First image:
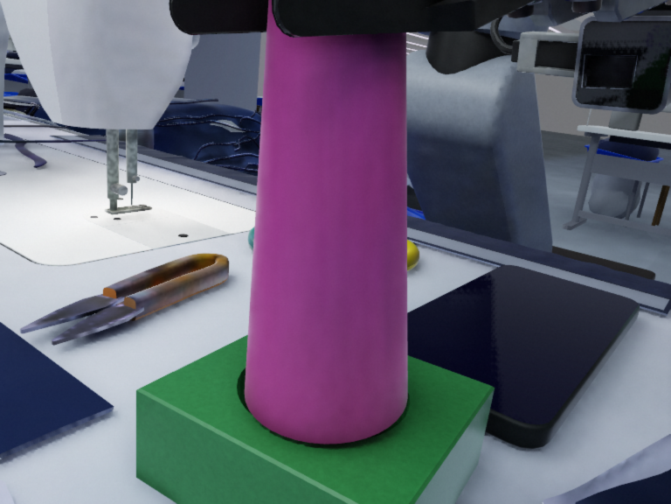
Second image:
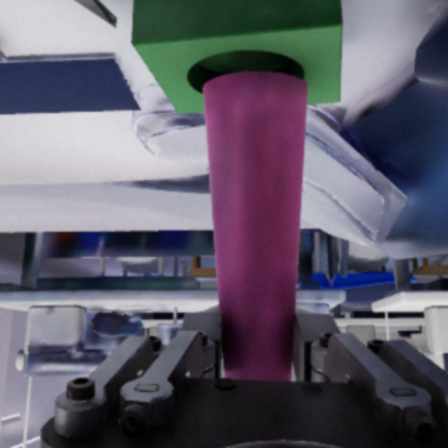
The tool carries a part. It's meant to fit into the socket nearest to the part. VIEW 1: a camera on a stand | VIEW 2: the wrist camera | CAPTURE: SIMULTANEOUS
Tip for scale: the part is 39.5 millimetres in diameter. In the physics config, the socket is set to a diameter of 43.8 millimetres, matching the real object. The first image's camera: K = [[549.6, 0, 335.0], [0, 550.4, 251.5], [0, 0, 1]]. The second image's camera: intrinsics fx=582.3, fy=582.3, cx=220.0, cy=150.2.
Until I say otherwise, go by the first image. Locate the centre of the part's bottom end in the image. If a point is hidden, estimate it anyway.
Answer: (326, 388)
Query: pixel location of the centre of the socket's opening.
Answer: (324, 387)
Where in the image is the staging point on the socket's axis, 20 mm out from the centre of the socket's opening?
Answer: (332, 315)
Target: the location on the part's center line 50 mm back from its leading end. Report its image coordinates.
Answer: (332, 189)
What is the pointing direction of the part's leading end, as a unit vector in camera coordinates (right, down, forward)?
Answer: [-0.03, 0.93, 0.36]
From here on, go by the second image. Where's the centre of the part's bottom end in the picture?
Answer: (255, 89)
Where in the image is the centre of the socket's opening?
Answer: (245, 78)
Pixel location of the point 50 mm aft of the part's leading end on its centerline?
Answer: (255, 221)
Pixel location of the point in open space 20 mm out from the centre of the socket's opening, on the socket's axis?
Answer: (246, 128)
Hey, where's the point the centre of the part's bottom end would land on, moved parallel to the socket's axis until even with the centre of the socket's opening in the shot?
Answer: (254, 82)
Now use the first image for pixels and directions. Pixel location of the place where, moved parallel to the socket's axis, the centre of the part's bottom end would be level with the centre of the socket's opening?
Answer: (325, 398)
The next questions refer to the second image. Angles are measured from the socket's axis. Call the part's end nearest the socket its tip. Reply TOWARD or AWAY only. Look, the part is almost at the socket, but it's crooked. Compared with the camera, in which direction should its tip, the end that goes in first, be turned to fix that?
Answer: AWAY
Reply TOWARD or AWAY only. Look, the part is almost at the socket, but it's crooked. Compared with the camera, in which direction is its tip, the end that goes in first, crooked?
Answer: TOWARD
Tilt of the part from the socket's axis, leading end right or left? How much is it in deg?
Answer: right, 1 degree
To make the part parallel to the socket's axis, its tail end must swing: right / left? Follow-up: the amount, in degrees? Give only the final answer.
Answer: right, 1 degree
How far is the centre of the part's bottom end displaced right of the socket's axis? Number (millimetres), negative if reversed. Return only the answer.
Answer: 3.5
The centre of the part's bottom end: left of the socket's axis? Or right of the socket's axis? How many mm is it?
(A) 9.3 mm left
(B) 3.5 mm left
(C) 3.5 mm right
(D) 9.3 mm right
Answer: C
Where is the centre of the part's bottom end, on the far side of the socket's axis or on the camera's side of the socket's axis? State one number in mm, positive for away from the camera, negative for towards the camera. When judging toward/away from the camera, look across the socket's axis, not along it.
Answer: 3.7
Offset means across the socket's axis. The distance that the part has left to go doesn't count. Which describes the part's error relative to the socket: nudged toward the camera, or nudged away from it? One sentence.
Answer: It's nudged away from the camera.
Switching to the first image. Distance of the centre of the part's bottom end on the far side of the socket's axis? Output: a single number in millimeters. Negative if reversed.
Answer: -5.1
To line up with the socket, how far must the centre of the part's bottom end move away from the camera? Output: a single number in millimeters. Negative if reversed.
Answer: 5.1
